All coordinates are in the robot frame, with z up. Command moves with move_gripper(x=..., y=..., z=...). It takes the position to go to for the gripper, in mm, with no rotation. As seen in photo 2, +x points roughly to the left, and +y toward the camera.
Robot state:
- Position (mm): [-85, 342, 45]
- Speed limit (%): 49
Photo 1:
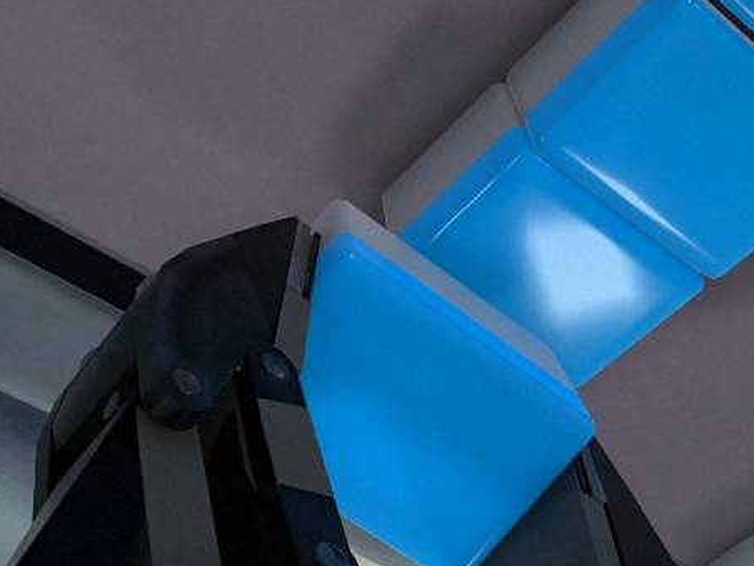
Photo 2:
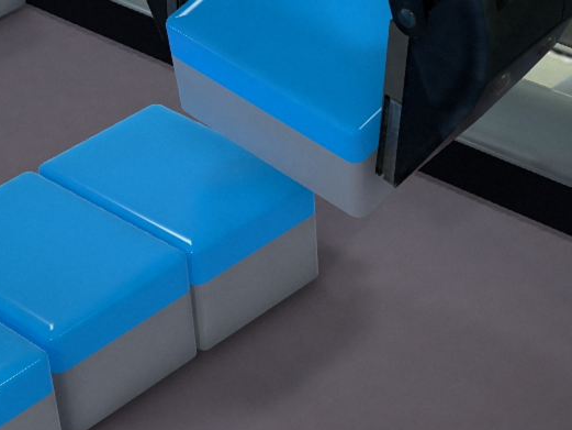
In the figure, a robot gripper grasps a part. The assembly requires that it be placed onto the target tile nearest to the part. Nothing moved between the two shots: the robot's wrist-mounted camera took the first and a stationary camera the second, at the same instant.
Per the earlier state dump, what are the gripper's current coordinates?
[-85, 342, 45]

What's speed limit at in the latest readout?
49%

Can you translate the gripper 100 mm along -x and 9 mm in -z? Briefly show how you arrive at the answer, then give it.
Now at [-85, 342, 45]
Move by [-100, 0, -9]
x: -85 - 100 = -185
y: 342 + 0 = 342
z: 45 - 9 = 36
=> move_gripper(x=-185, y=342, z=36)

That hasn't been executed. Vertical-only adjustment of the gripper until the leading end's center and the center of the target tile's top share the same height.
move_gripper(x=-85, y=342, z=35)
